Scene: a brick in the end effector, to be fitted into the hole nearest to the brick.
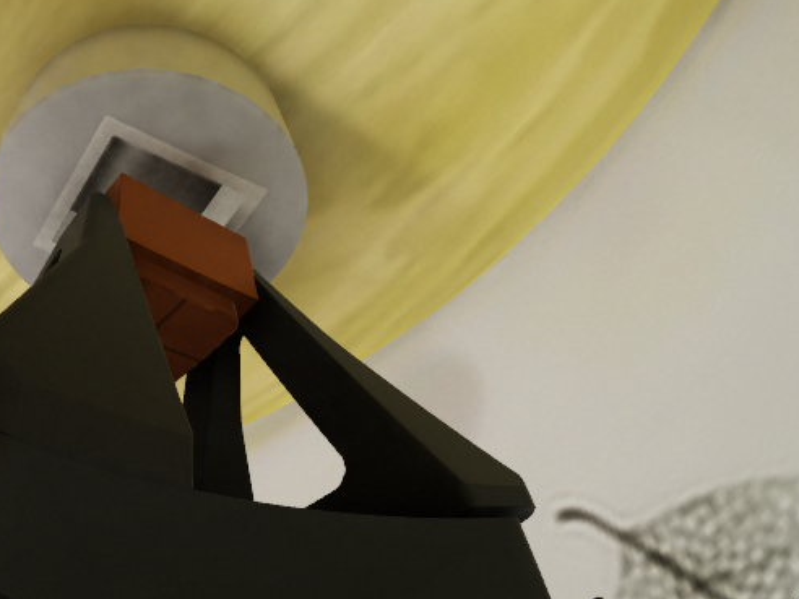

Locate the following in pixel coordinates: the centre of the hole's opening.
(146, 220)
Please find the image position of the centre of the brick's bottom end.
(144, 255)
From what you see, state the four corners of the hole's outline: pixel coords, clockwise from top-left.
(113, 134), (247, 195), (174, 291), (51, 241)
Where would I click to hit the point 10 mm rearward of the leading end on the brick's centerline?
(144, 287)
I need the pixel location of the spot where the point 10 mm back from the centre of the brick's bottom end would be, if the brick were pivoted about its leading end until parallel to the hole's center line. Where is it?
(143, 286)
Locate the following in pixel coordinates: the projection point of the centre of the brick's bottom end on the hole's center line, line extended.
(145, 240)
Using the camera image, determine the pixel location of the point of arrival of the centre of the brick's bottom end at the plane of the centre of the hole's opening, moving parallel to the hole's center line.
(145, 236)
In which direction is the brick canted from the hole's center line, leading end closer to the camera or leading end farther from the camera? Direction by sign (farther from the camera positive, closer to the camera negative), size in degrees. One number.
-1
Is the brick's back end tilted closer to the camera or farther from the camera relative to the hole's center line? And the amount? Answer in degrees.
farther, 1°
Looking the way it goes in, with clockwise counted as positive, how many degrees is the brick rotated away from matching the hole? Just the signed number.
+6
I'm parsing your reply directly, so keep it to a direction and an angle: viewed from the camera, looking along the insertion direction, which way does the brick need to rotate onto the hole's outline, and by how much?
counterclockwise 6°
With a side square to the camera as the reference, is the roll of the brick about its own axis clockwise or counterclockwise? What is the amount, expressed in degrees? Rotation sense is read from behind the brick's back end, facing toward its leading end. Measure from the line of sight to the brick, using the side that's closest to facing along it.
clockwise, 33°
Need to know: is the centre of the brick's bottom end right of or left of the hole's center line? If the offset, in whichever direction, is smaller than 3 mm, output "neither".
neither
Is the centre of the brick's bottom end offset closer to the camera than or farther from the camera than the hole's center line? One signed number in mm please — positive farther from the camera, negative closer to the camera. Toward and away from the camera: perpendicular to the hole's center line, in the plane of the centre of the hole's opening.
4.4
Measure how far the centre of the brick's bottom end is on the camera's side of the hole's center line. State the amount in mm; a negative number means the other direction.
-4.4
